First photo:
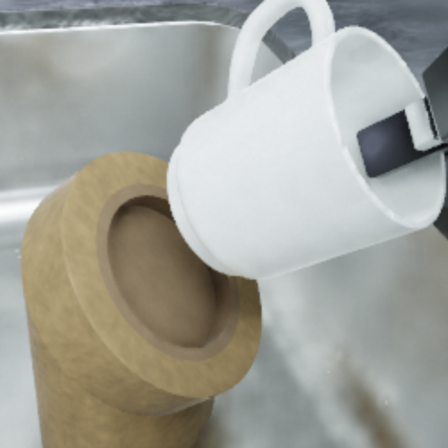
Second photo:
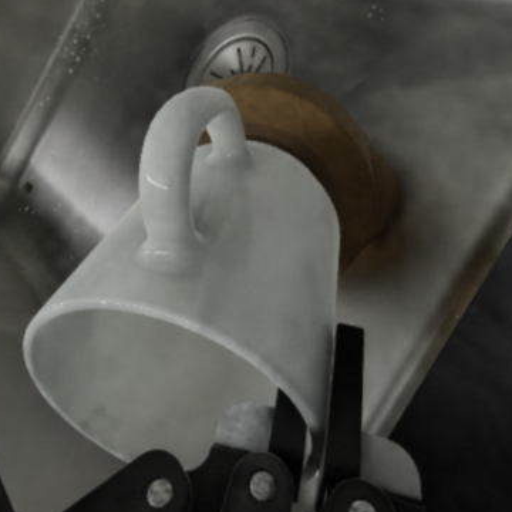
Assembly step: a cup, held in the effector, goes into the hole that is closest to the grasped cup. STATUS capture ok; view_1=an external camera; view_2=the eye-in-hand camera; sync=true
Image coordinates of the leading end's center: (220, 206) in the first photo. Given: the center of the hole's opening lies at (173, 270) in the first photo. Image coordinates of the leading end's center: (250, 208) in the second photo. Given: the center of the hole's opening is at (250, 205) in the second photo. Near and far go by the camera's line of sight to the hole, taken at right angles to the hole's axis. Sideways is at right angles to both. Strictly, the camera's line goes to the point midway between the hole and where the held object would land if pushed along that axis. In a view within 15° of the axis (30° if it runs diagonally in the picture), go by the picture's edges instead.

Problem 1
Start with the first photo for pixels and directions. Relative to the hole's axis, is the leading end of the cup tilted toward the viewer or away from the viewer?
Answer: Away
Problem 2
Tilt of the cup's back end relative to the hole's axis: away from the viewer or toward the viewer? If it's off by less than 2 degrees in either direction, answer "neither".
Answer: Toward
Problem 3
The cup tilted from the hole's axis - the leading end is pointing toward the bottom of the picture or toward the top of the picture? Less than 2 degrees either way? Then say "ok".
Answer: Up
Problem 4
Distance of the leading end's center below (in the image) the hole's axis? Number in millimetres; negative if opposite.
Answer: -14.1
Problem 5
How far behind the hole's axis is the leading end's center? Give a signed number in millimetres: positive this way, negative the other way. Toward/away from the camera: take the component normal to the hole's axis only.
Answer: 11.8
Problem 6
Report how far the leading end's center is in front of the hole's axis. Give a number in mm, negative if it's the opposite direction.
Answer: -11.8
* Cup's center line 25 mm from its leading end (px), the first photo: (261, 186)
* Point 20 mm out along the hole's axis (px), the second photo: (241, 225)
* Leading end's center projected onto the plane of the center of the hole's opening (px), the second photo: (264, 176)
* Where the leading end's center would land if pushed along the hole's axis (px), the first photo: (171, 235)
